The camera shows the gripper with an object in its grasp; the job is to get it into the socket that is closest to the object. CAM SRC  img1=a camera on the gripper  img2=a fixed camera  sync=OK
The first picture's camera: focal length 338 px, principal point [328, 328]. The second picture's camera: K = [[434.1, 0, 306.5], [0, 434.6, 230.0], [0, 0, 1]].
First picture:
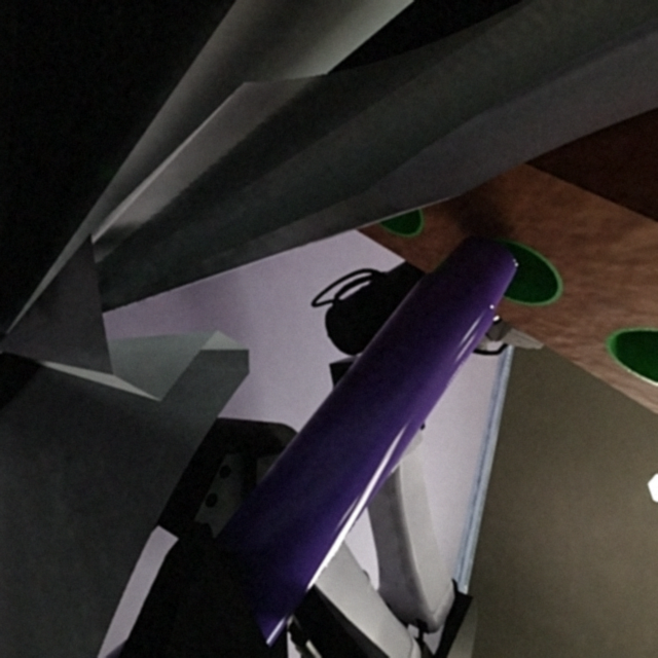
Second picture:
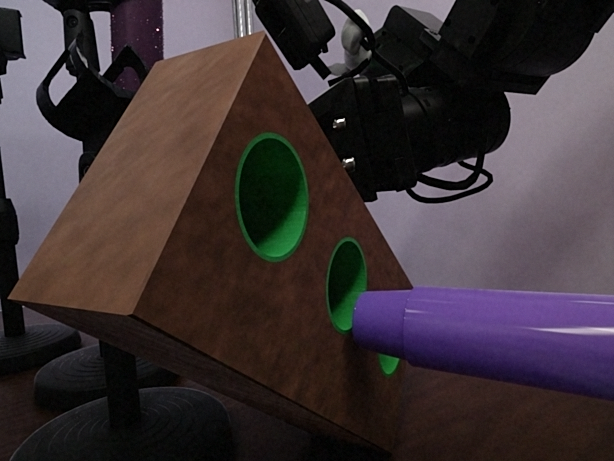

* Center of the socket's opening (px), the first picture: [510, 273]
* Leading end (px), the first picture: [487, 256]
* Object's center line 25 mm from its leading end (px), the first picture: [452, 303]
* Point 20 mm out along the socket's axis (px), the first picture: [483, 309]
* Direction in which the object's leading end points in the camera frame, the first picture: [0.62, -0.77, 0.16]
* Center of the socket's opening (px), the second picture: [348, 285]
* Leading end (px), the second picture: [362, 319]
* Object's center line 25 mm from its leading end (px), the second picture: [421, 326]
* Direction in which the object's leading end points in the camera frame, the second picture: [-0.85, 0.01, 0.52]
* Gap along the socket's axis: 5 mm
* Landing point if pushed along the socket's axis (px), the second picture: [351, 318]
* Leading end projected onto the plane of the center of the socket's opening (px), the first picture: [494, 247]
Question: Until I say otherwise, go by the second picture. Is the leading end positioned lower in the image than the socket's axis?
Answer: Yes
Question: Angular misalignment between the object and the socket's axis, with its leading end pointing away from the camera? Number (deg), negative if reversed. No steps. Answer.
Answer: +1
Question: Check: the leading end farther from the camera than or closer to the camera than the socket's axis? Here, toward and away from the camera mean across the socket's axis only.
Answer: Farther
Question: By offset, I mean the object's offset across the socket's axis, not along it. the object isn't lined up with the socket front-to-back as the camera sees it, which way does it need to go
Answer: forward, toward the camera
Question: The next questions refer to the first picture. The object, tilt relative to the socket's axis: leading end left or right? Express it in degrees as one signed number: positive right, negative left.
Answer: -1
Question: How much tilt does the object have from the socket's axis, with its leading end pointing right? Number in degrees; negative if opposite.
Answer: -1
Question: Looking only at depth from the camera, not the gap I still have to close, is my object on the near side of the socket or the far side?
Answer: It's on the near side.
